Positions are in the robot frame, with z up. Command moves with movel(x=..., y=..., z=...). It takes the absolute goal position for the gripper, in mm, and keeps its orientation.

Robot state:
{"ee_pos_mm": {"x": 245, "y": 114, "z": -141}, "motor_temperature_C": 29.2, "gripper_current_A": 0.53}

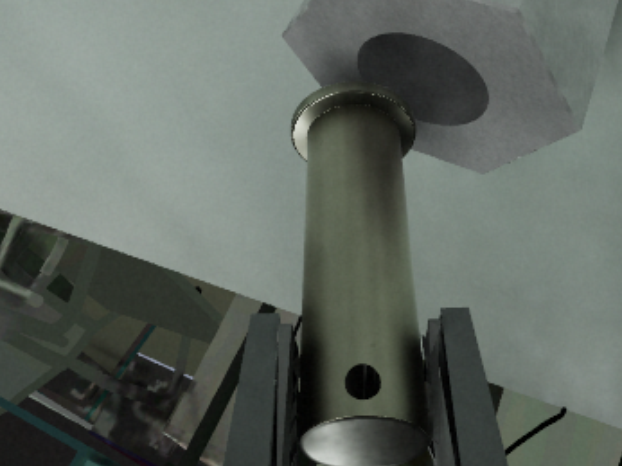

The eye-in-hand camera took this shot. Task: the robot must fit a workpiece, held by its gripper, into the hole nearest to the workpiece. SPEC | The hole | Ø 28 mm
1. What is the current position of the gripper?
{"x": 245, "y": 114, "z": -141}

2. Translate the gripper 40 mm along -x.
movel(x=205, y=114, z=-141)

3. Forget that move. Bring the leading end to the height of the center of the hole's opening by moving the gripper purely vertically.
movel(x=245, y=114, z=-148)
